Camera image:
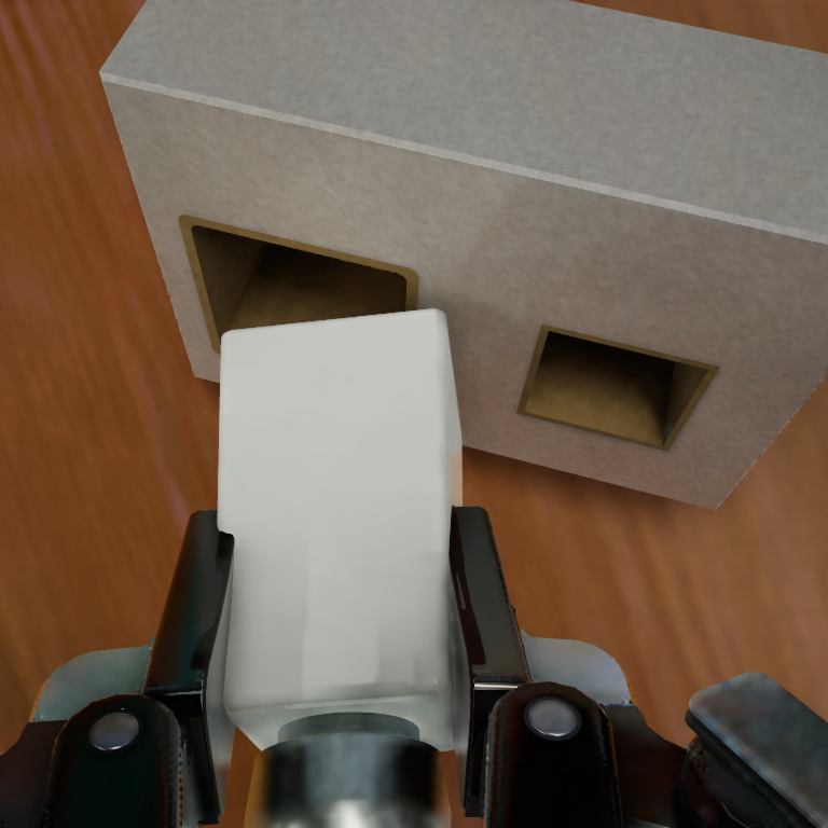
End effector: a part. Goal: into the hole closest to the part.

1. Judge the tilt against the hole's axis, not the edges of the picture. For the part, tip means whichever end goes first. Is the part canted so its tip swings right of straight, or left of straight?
Left
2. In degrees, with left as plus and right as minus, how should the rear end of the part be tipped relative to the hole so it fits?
+15°
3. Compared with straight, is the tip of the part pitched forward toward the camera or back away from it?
The tip is pitched back away from the camera.
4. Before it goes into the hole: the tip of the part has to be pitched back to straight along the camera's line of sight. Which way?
Toward the lens
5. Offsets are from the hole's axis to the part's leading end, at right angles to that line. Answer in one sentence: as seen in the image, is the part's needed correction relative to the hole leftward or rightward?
Its needed correction is leftward.
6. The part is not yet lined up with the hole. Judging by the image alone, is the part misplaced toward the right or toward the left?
Toward the right
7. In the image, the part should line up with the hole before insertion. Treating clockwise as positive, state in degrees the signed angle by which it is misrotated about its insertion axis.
-10°
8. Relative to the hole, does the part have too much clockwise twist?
No.
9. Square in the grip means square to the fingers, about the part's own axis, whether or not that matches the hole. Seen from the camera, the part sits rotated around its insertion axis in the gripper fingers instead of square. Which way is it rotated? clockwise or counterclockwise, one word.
counterclockwise
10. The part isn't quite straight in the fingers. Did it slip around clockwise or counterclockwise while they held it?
It slipped around counterclockwise, 9 degrees.
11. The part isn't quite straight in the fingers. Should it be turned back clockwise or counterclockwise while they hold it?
It should be turned back clockwise, 9 degrees.
